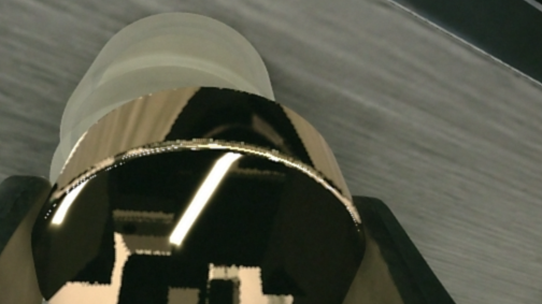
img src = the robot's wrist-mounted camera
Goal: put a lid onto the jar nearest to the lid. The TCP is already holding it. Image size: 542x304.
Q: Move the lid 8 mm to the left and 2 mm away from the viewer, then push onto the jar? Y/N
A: Yes. It's already straight, so go ahead.
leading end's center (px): [204, 205]
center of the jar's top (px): [167, 194]
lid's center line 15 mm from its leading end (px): [202, 273]
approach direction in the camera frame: [-0.05, -0.49, 0.87]
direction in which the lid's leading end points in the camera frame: [-0.05, -0.49, 0.87]
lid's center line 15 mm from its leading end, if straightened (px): [202, 273]
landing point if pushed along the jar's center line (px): [205, 189]
